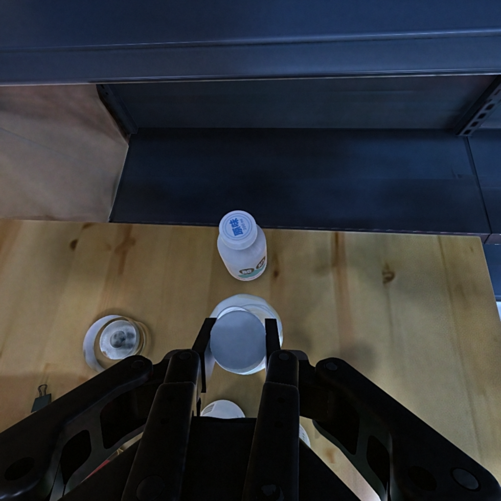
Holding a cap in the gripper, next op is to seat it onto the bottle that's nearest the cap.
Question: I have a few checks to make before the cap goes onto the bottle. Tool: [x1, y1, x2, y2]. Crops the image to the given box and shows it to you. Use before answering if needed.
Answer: [160, 280, 310, 430]
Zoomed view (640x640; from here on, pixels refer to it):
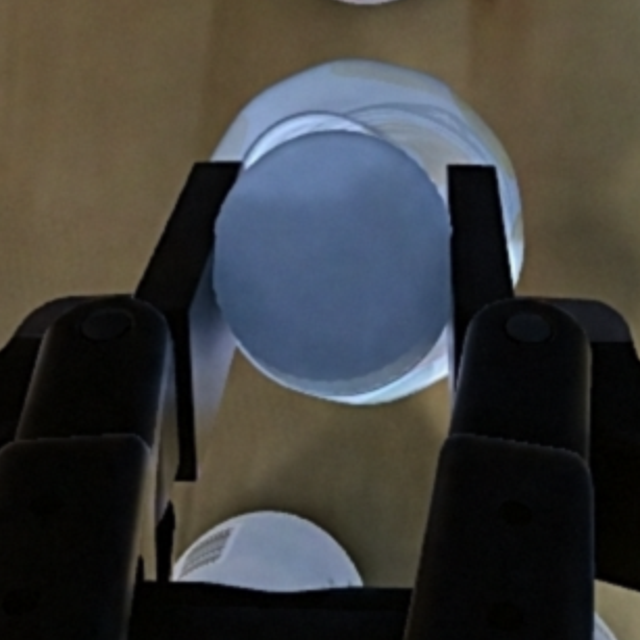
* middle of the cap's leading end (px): [341, 271]
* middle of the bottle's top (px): [315, 193]
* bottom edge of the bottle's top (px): [313, 282]
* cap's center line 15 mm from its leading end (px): [330, 246]
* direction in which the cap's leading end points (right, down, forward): [0.06, 0.49, 0.87]

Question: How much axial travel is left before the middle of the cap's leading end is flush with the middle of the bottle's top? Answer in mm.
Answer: Unclear from nearly end-on: about 11 to 29 mm. A side view would help.
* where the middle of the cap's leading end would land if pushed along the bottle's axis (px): [354, 273]

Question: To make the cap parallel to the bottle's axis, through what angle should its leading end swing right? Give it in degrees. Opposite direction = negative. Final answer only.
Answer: 0

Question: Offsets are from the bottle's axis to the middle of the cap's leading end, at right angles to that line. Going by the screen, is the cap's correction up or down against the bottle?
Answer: The correction is up on the screen.

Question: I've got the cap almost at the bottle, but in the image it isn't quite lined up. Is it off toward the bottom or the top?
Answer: bottom

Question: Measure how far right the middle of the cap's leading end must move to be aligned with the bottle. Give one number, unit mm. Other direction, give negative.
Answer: -6

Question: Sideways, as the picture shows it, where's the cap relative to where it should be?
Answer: Too far right

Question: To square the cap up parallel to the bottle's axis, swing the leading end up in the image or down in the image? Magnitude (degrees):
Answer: up, 9°

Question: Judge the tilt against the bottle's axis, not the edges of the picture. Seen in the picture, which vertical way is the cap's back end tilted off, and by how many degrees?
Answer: Up, 9°

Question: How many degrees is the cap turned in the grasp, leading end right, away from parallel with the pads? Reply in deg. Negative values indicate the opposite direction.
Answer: +2
